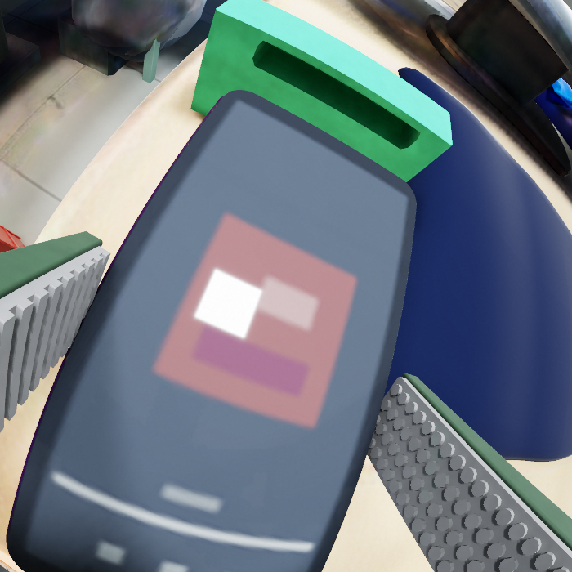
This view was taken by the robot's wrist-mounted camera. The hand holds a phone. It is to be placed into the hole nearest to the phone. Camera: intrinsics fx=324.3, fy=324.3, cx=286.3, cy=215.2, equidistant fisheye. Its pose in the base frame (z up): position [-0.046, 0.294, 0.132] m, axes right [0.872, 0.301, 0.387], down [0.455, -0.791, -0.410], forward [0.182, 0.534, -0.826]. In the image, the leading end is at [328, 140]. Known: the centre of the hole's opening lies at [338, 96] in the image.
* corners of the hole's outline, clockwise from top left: [260, 39], [422, 134], [403, 151], [250, 64]
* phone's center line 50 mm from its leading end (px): [280, 274]
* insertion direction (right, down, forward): [0.30, -0.79, 0.53]
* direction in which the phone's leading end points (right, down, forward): [0.31, -0.80, 0.52]
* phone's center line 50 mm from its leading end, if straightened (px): [282, 273]
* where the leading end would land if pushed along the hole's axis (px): [346, 86]
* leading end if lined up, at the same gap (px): [319, 151]
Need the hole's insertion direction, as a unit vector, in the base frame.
[0.00, 1.00, 0.00]
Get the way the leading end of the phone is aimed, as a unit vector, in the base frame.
[0.00, 1.00, 0.02]
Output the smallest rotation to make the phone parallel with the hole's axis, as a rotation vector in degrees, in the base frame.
[-1, 0, 0]
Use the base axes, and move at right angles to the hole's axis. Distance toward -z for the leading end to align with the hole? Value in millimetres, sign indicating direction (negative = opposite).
6.4
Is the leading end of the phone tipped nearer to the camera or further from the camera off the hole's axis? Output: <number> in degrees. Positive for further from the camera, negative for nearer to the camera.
-1
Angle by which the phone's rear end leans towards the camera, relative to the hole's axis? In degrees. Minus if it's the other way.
-1
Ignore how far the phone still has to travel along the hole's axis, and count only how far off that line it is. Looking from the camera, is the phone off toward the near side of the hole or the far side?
Near side
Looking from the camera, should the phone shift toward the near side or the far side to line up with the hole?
Far side
